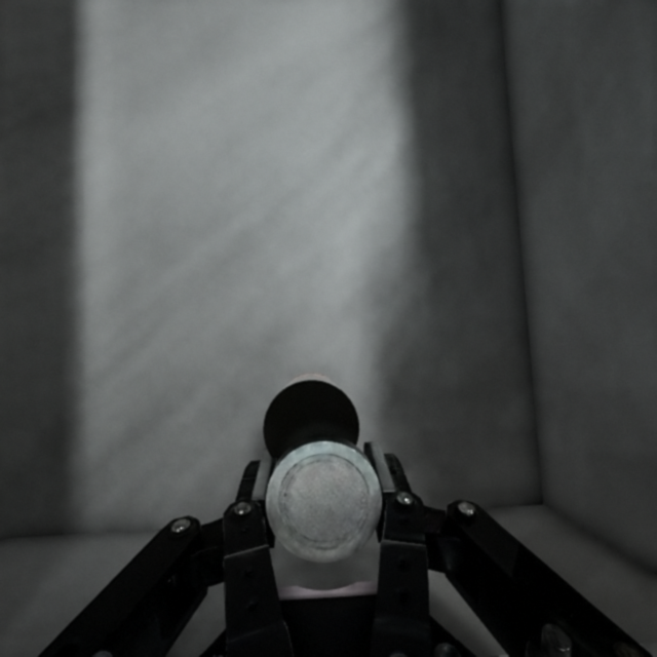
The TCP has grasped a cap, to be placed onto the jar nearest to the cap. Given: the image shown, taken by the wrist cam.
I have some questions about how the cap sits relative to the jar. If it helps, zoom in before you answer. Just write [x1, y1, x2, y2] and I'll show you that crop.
[190, 290, 530, 630]
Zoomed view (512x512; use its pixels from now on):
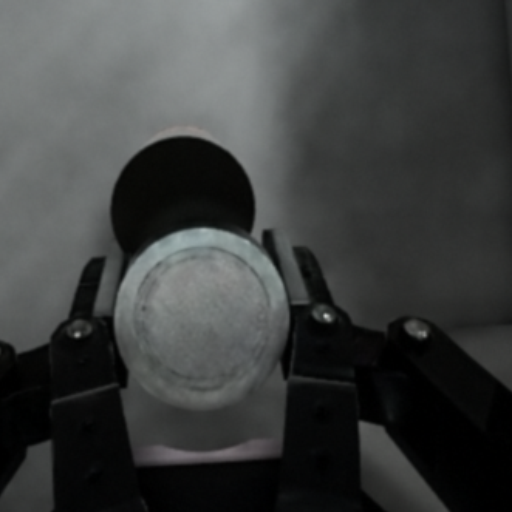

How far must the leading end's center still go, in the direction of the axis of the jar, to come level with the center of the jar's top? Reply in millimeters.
Hard to tell when looking along the axis: roughly 3 to 20 mm. A side view would settle it.
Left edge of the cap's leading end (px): (120, 301)

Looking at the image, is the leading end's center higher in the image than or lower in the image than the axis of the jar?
Lower
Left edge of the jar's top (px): (109, 209)
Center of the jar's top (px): (183, 209)
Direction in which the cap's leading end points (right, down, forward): [-0.03, 0.09, 1.00]
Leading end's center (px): (201, 300)
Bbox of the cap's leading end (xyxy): [120, 218, 281, 384]
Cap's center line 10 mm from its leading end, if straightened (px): (202, 314)
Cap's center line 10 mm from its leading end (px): (202, 314)

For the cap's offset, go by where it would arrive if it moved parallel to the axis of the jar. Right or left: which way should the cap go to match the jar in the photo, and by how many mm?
Left, 4.5 mm

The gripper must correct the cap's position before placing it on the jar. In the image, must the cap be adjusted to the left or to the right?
To the left
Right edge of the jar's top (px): (256, 208)
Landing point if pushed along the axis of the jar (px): (199, 283)
